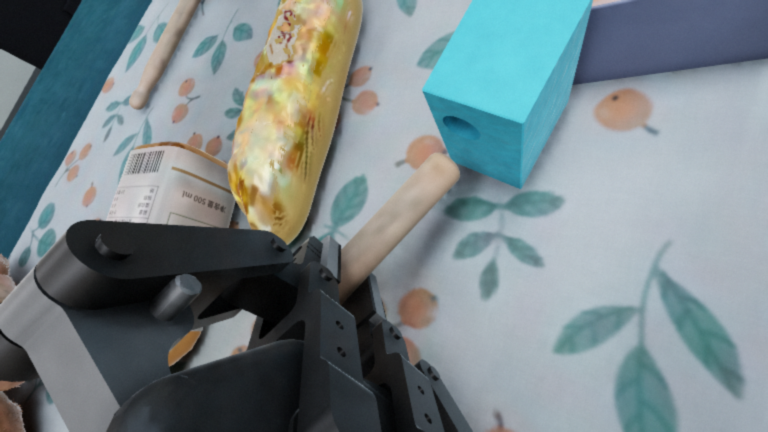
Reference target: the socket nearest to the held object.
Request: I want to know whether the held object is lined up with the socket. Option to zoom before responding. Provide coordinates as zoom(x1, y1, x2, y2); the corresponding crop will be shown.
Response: zoom(340, 110, 540, 310)
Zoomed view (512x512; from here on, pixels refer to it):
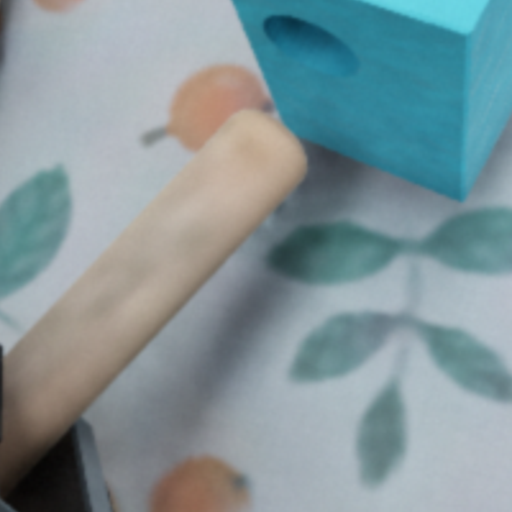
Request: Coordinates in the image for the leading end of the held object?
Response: x=284, y=129
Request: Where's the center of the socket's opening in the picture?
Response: x=310, y=46
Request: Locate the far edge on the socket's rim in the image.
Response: x=302, y=63
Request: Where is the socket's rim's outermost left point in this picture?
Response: x=263, y=22
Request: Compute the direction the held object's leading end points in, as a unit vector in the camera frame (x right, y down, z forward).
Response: [0.69, -0.73, 0.05]
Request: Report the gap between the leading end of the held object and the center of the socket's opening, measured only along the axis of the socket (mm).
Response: 12.7
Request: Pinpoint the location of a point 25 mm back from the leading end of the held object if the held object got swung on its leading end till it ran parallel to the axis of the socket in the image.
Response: x=212, y=261
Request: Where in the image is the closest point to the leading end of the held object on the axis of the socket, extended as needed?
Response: x=273, y=114
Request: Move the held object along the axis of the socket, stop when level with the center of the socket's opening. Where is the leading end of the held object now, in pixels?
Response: x=320, y=64
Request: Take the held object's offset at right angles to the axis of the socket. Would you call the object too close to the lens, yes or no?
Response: No
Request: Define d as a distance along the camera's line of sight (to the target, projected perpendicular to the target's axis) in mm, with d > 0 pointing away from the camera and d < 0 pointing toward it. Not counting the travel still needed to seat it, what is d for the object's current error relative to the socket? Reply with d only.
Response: 4.8
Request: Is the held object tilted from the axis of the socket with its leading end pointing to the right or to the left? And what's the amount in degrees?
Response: 14° right
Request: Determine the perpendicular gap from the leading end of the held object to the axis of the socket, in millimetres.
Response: 5.5
